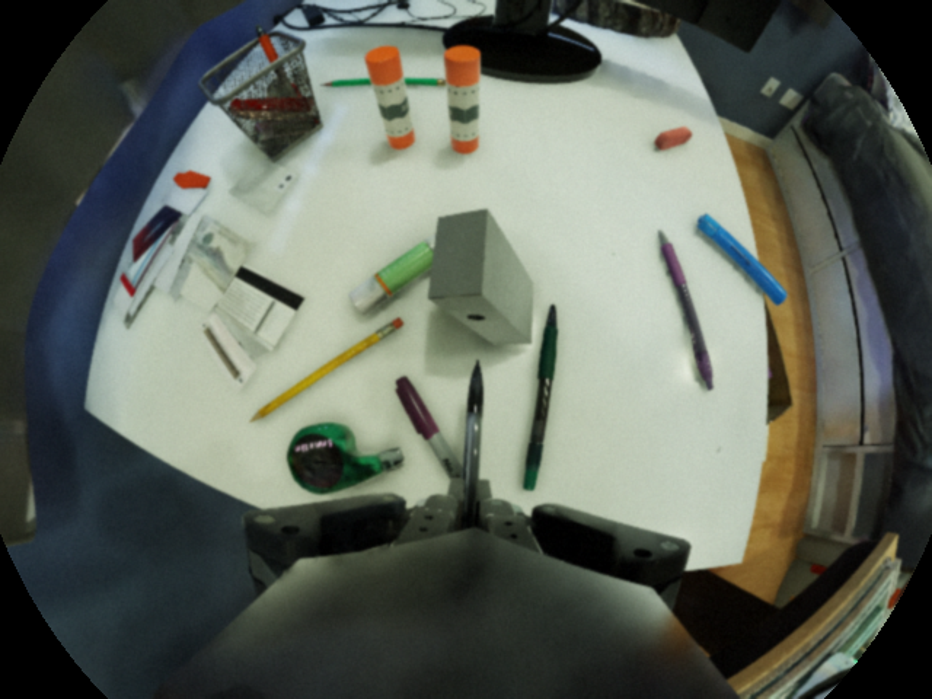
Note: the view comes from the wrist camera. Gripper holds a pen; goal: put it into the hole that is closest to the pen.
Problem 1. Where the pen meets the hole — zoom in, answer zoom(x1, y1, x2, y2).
zoom(400, 280, 550, 430)
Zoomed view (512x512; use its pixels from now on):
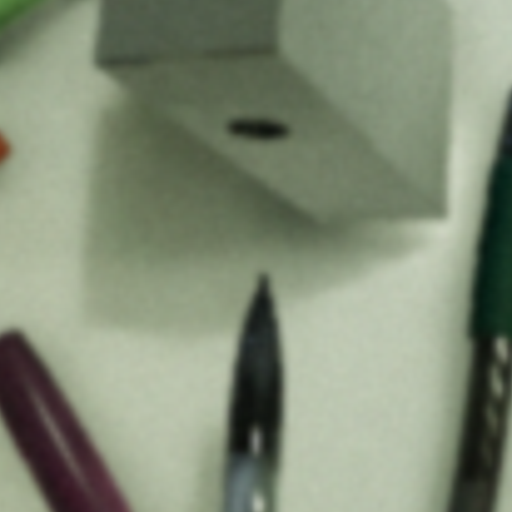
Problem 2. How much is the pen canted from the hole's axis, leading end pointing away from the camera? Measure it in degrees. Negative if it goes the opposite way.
+8
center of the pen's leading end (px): [264, 274]
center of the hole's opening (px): [258, 129]
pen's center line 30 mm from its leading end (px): [252, 468]
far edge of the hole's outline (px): [257, 138]
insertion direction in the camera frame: [0.08, -0.98, 0.20]
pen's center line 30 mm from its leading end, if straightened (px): [249, 469]
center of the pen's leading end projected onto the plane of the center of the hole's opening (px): [274, 135]
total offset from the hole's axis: 3.6 mm
